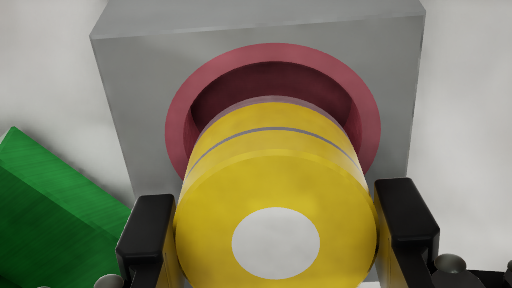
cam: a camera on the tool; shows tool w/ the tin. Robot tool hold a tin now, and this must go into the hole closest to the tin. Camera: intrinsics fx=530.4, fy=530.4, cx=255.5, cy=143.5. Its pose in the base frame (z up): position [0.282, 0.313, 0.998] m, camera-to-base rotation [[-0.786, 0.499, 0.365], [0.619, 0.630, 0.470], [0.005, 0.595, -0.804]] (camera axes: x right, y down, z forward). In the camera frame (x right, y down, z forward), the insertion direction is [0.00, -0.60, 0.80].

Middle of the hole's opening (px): (272, 141)
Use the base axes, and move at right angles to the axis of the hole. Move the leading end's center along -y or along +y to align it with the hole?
-y
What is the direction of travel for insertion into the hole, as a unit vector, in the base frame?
[0.00, 0.00, -1.00]
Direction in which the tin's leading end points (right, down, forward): [0.01, -0.44, 0.90]
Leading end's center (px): (272, 172)
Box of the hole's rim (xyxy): [183, 61, 362, 206]
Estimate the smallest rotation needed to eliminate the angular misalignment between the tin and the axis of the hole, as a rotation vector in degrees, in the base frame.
[-9, 6, 0]
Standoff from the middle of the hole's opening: 7 mm
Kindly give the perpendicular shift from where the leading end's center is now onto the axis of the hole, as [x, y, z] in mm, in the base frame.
[-2.3, -2.7, 0.0]
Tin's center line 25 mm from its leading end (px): (275, 238)
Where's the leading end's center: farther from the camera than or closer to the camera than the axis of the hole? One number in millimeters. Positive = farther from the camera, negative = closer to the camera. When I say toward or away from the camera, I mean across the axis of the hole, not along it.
+4
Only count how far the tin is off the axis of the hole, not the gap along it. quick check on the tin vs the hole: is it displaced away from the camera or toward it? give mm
away from the camera, 4 mm
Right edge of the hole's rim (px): (362, 136)
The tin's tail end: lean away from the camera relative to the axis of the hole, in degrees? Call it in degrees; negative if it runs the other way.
-11
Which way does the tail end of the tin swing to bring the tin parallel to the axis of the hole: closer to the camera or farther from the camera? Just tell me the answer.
Farther
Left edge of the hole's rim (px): (183, 145)
